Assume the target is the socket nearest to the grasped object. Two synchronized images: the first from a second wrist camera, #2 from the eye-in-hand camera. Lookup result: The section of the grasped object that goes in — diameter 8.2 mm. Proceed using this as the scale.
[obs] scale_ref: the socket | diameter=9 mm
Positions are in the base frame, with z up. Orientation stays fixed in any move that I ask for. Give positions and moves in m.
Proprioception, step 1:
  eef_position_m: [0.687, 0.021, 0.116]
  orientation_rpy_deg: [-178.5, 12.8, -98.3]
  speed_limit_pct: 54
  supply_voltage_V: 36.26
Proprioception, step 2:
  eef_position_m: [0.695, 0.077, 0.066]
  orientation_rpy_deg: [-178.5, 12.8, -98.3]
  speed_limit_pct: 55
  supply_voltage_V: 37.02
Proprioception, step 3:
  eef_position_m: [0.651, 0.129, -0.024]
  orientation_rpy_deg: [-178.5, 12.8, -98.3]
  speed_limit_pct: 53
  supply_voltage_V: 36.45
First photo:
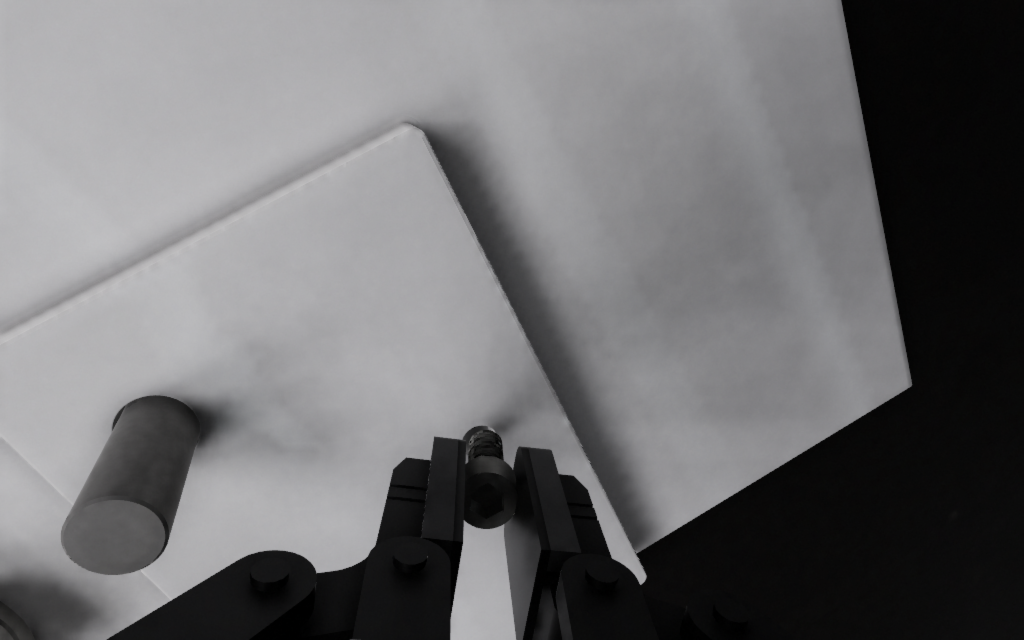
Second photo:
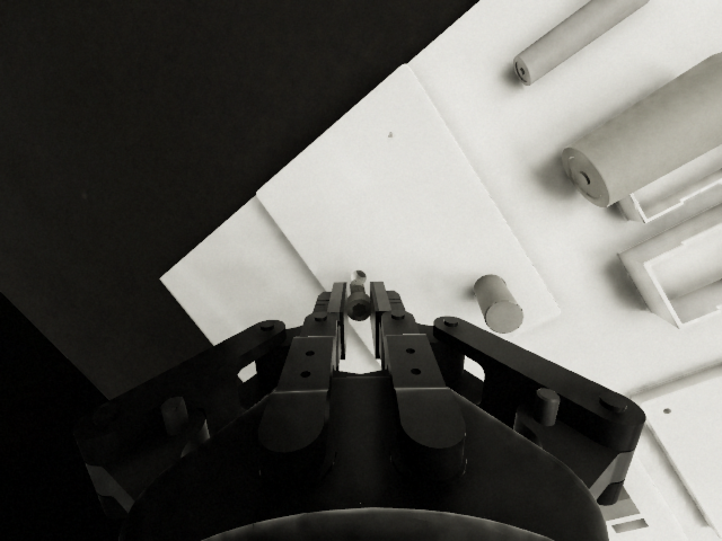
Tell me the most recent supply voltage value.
36.45 V
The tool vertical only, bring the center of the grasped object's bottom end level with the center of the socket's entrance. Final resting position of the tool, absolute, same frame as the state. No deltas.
[0.651, 0.129, -0.030]
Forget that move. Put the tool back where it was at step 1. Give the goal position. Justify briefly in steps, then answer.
Now at [0.651, 0.129, -0.024]
Move by [0.036, -0.108, 0.140]
x: 0.651 + 0.036 = 0.687
y: 0.129 - 0.108 = 0.021
z: -0.024 + 0.140 = 0.116
So: [0.687, 0.021, 0.116]
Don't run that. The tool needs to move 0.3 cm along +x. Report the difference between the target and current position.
[0.003, 0.000, 0.000]
